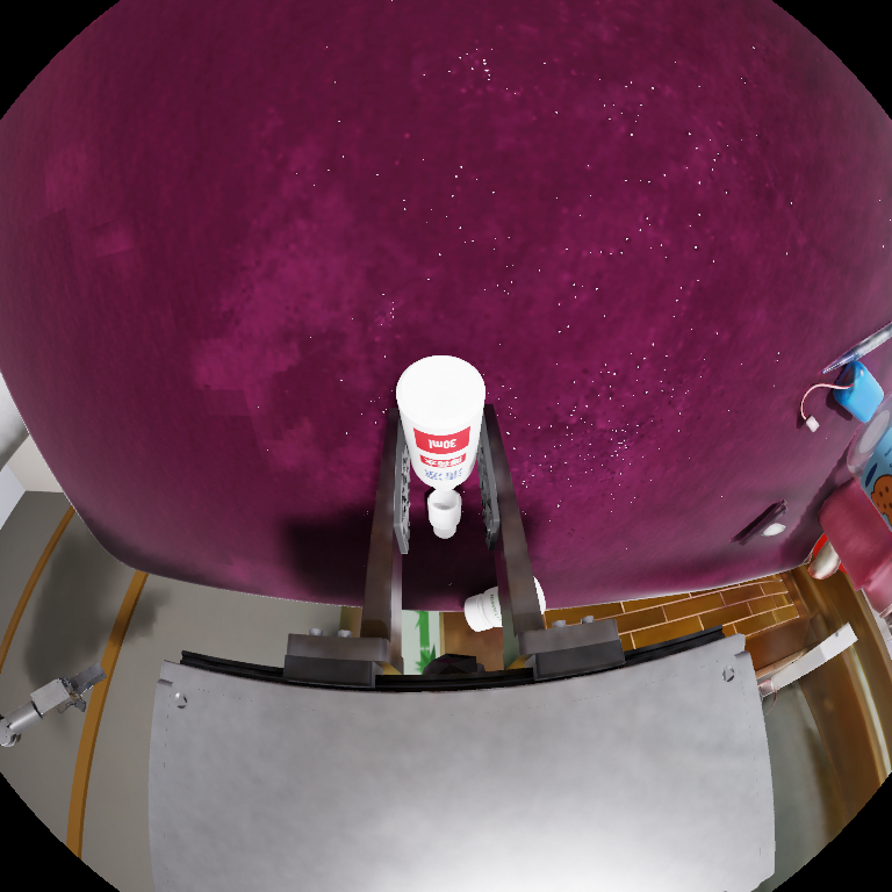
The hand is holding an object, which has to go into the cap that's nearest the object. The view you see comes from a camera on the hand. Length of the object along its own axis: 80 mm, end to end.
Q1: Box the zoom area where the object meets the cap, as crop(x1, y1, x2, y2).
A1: crop(340, 350, 560, 570)
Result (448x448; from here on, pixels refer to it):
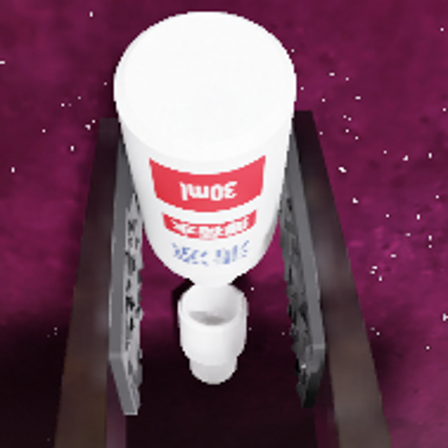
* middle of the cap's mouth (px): (212, 303)
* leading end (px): (212, 261)
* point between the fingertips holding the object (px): (207, 158)
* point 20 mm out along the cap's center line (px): (212, 250)
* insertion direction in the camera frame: [0.00, 0.76, 0.65]
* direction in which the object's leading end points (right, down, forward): [0.01, 0.44, 0.90]
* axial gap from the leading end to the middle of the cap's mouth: 19.8 mm
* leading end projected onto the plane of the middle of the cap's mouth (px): (212, 313)
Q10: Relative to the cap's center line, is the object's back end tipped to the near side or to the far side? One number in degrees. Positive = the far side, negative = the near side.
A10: -24
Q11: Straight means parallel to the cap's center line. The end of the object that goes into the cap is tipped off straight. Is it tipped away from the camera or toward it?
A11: away
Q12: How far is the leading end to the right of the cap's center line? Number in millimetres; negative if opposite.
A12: -0.1
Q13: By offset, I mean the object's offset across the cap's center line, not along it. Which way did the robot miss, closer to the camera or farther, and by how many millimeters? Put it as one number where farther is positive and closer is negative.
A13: -3.4 mm
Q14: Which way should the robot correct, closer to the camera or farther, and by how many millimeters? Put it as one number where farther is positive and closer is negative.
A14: +3.4 mm
